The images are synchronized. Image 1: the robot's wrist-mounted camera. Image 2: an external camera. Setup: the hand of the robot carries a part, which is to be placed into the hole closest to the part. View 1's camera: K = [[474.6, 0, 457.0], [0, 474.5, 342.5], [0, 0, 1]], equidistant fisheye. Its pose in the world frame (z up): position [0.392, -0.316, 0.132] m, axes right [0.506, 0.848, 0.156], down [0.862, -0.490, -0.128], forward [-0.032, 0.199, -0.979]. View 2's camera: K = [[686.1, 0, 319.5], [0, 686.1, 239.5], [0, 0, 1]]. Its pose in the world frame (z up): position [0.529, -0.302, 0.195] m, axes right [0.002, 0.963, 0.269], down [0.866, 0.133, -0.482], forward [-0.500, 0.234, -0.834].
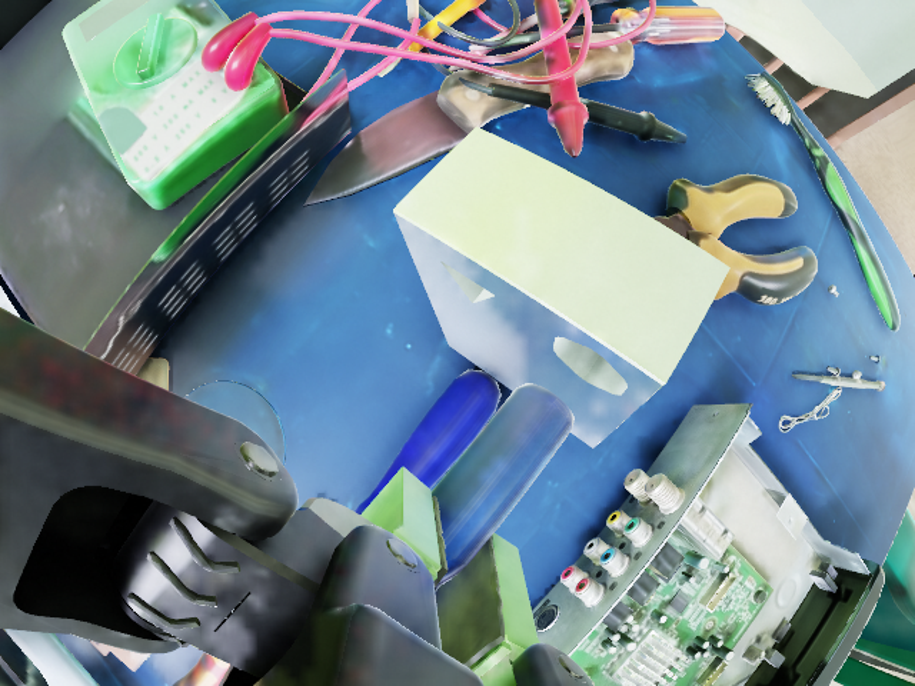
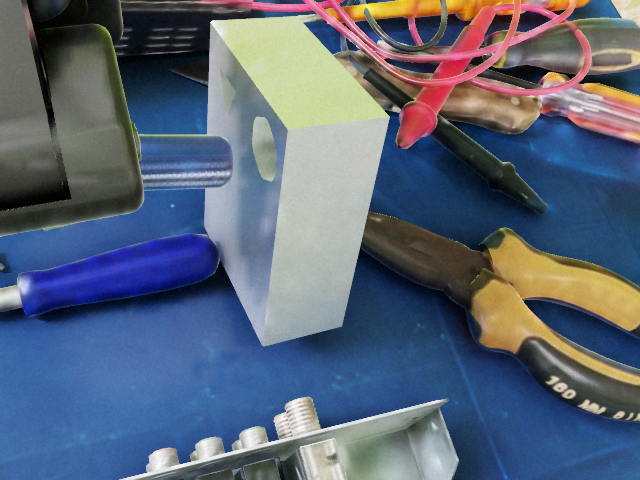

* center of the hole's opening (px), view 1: [589, 367]
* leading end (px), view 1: [550, 401]
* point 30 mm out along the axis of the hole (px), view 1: [504, 481]
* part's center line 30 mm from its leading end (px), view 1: [465, 510]
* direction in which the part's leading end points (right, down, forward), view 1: [0.63, -0.71, 0.33]
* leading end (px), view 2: [227, 161]
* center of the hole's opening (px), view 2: [264, 148]
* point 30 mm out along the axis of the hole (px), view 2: [160, 162]
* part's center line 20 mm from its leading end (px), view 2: [159, 162]
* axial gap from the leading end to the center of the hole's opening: 9.9 mm
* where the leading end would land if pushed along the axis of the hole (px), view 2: [259, 156]
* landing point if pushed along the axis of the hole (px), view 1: [576, 366]
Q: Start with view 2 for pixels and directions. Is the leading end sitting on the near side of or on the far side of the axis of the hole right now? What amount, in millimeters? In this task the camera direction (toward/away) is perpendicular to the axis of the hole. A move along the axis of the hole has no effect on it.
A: far side, 5.0 mm
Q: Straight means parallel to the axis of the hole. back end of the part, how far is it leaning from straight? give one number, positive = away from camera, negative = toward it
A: -5°
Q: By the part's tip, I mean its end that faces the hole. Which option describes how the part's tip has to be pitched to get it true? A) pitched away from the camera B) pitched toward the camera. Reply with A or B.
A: B
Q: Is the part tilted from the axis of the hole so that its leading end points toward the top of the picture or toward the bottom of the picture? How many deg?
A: down, 6 deg
